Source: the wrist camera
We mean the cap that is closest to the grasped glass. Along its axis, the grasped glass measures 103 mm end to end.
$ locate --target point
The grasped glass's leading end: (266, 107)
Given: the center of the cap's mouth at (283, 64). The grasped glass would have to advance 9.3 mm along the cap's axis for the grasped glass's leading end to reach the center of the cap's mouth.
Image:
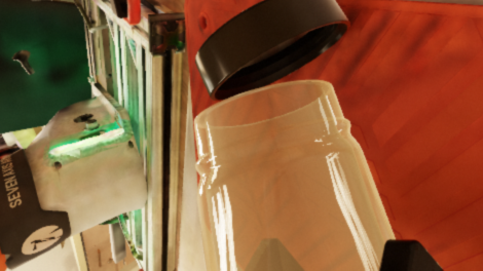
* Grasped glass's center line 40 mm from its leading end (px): (302, 255)
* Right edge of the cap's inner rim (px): (346, 31)
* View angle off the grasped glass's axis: 77°
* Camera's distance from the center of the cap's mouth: 8.7 cm
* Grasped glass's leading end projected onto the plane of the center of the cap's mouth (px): (253, 82)
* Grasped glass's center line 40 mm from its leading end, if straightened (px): (329, 233)
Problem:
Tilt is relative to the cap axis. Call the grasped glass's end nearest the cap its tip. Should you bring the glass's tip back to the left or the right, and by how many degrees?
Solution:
The left, 12°
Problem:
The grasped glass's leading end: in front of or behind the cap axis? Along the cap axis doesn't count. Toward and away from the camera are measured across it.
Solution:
Behind
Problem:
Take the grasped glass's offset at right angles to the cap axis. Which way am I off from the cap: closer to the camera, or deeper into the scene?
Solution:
Deeper into the scene.
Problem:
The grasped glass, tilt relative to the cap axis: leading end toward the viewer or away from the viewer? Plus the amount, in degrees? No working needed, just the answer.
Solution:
Away, 10°
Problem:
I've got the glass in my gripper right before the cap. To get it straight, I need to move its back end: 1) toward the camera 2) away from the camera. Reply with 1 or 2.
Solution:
2
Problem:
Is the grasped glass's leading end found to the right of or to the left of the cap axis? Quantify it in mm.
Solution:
Left, 11.3 mm
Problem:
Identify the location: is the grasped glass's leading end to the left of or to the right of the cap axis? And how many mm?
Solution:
Left, 11.3 mm
